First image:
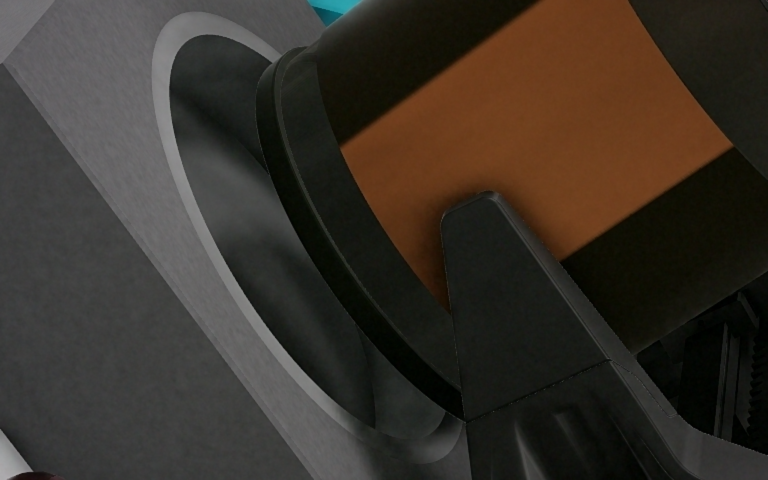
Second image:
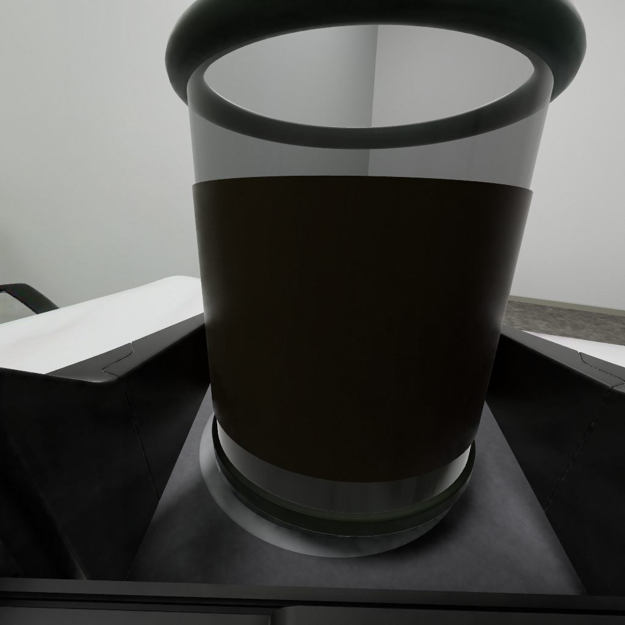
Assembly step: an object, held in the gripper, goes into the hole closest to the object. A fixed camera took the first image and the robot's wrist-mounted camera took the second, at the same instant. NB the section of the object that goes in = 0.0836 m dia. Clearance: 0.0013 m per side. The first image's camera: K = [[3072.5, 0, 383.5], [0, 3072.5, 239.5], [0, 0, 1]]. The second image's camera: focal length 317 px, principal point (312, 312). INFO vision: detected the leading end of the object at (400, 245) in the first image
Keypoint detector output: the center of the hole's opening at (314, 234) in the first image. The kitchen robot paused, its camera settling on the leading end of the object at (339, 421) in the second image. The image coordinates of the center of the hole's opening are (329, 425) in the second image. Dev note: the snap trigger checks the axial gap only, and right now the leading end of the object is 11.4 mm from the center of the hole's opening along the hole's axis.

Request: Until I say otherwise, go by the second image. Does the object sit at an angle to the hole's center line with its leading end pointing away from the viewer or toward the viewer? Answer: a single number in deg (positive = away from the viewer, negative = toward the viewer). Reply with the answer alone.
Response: -3.8
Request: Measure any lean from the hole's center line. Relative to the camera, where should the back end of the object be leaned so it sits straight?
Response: Toward the camera
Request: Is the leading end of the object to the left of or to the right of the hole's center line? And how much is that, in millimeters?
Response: 4 mm right
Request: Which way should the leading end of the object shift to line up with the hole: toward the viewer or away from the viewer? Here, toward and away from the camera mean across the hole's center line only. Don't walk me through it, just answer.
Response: away
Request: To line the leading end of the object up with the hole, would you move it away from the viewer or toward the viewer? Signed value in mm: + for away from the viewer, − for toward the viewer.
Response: 11
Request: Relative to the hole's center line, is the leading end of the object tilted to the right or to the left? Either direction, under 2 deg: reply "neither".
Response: neither
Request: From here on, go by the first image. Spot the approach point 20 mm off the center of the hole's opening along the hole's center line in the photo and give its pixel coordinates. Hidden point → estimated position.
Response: (400, 181)
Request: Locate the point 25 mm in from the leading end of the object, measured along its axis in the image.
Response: (504, 172)
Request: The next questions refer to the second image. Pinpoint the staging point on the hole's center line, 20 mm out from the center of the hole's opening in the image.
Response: (330, 381)
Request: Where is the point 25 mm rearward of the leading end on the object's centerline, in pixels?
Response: (343, 354)
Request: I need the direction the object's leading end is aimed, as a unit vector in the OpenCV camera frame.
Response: [-0.03, 0.96, 0.29]
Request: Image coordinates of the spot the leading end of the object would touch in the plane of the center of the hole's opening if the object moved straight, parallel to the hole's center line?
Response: (337, 447)
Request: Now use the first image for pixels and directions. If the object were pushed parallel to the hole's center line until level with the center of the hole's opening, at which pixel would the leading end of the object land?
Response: (352, 274)
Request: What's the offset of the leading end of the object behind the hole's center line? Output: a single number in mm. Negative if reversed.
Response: 6
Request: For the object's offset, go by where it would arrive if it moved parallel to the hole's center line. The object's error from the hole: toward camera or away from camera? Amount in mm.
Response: Away from camera, 6 mm.
